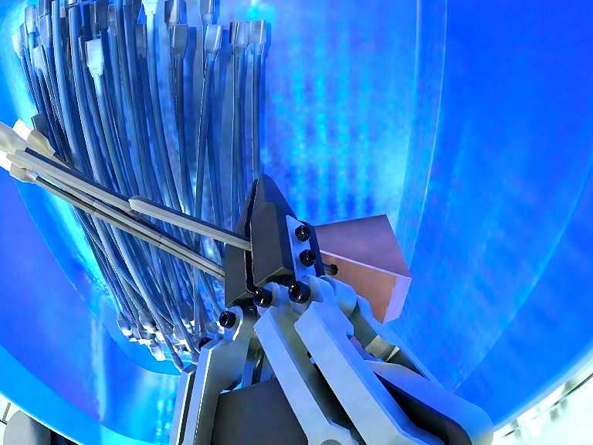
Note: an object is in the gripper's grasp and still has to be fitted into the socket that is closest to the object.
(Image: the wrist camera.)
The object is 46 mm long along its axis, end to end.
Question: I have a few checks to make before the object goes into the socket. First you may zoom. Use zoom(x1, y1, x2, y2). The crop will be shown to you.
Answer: zoom(280, 220, 380, 320)
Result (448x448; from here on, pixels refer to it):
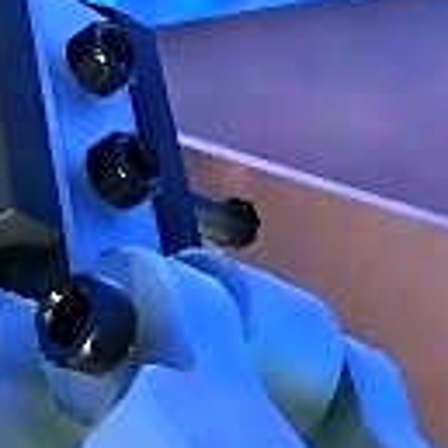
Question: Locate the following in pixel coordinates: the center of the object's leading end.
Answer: [215, 221]
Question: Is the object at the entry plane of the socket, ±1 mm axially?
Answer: yes
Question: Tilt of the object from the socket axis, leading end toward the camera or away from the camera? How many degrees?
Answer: Hard to tell from this view: somewhere between 24° toward and 20° away. I'd look again from closer, or from another side.
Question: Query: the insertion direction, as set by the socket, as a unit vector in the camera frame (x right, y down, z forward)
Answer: [0.53, 0.20, 0.82]
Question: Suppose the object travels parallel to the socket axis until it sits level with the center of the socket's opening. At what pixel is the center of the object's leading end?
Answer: [216, 221]
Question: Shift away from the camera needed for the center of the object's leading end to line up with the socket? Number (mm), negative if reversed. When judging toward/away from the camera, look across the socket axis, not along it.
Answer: -2
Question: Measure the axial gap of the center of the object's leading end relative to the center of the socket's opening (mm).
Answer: 0 mm
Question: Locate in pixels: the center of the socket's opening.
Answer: [234, 223]
